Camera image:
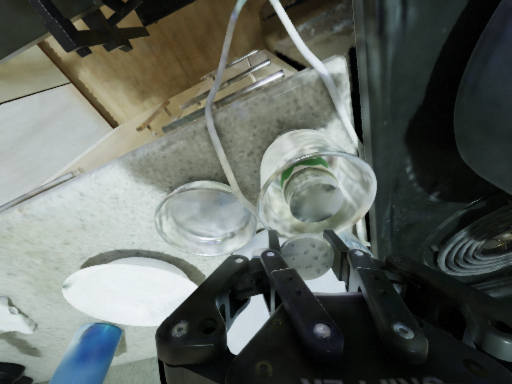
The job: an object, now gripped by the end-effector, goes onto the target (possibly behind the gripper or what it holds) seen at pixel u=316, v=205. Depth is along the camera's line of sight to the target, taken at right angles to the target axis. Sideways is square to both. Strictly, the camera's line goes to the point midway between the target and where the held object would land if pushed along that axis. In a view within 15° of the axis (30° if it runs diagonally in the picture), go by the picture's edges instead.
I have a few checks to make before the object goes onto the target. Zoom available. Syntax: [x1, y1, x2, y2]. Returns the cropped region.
[250, 130, 400, 280]
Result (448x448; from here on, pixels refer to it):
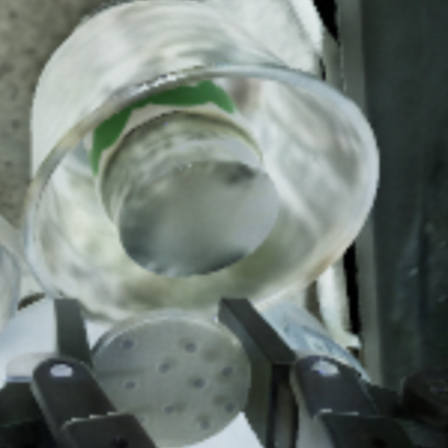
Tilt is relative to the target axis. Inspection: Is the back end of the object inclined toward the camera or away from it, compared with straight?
The back end is inclined 16° toward the camera.
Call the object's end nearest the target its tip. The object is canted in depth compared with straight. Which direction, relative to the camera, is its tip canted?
Away from the camera
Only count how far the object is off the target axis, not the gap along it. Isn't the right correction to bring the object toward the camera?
Yes
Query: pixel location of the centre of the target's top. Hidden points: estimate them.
(199, 224)
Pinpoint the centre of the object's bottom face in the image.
(163, 374)
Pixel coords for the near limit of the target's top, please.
(182, 165)
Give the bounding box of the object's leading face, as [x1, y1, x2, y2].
[82, 306, 246, 436]
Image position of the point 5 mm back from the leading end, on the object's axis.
(167, 389)
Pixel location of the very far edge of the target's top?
(214, 274)
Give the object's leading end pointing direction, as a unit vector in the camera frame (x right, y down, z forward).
[0.03, -0.39, 0.92]
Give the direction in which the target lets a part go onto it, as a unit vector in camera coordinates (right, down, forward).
[-0.06, -0.62, 0.78]
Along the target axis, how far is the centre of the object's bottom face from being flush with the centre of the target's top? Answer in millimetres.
28.4 mm
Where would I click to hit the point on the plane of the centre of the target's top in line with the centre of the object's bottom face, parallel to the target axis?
(138, 286)
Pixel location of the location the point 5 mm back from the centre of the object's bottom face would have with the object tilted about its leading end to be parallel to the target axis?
(169, 393)
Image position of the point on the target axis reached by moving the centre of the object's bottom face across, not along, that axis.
(237, 311)
